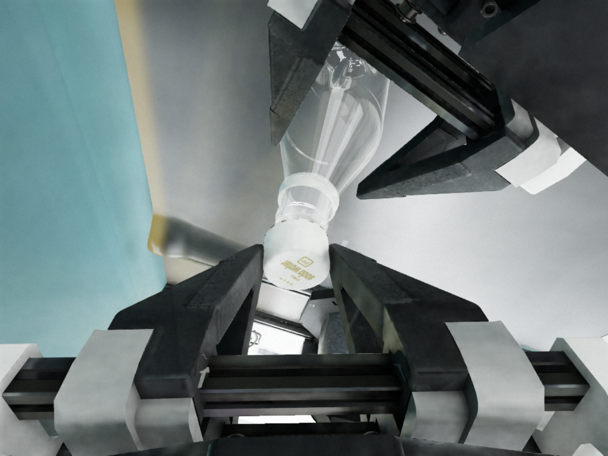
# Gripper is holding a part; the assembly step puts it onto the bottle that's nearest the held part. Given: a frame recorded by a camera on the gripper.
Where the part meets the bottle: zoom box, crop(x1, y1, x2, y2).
crop(270, 200, 370, 300)
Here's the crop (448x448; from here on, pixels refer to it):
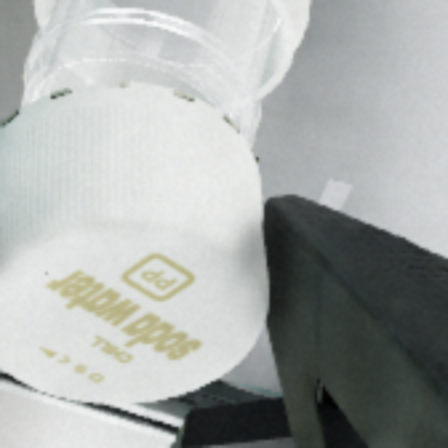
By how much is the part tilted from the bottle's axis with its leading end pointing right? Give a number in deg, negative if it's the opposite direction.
-13
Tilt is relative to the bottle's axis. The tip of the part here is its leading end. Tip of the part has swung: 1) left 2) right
1
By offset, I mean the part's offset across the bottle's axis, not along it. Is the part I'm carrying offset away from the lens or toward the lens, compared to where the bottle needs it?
It's offset away from the lens.
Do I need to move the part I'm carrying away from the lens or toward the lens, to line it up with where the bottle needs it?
I need to move it toward the lens.
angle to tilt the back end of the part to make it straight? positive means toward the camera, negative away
-8°
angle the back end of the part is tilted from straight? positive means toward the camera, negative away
+8°
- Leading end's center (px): (117, 184)
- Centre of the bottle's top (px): (131, 130)
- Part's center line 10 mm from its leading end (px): (118, 256)
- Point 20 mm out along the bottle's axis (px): (85, 279)
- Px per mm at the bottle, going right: 9.3
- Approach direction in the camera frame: [0.22, -0.75, 0.63]
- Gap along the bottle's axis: 6.3 mm
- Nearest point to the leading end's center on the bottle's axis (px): (117, 175)
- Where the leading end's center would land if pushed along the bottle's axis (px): (130, 140)
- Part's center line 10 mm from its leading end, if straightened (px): (94, 260)
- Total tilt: 15 degrees
